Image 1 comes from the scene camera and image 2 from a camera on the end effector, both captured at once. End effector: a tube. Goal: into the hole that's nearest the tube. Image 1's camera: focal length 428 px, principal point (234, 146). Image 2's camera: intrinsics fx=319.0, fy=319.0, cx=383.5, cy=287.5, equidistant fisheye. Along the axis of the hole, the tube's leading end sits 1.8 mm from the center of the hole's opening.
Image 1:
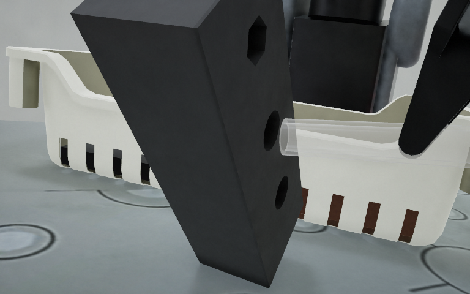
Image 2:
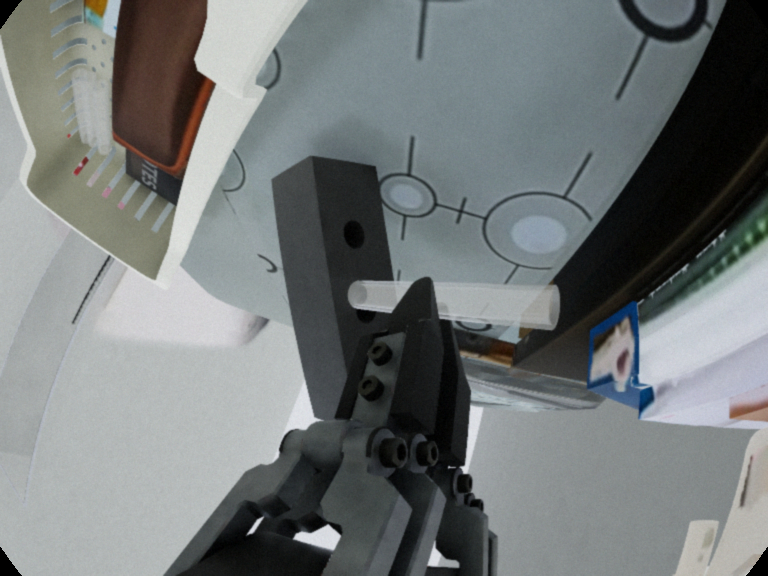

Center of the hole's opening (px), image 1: (271, 130)
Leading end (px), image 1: (284, 136)
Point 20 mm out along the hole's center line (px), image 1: (330, 143)
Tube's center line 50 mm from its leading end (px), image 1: (441, 145)
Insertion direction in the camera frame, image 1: [-0.89, -0.21, 0.40]
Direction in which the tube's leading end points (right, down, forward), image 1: [-0.93, -0.06, 0.37]
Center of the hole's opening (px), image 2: (366, 309)
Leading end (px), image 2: (359, 294)
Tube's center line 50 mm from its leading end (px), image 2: (448, 300)
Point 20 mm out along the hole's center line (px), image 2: (399, 308)
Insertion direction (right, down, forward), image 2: [-0.76, 0.06, 0.64]
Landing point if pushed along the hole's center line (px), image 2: (356, 294)
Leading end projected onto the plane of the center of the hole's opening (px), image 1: (279, 135)

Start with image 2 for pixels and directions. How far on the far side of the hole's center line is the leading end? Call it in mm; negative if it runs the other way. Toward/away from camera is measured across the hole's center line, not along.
-6.4

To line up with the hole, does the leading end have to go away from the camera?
Yes

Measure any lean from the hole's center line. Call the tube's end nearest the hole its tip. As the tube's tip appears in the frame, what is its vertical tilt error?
Tip tilted up

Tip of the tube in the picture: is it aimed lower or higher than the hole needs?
higher

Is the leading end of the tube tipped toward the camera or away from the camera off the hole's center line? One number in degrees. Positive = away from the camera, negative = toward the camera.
7

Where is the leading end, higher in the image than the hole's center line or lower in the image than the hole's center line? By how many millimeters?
Higher, 6.9 mm

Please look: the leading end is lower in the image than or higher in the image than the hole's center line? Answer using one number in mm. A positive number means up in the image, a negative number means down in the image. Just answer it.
6.9
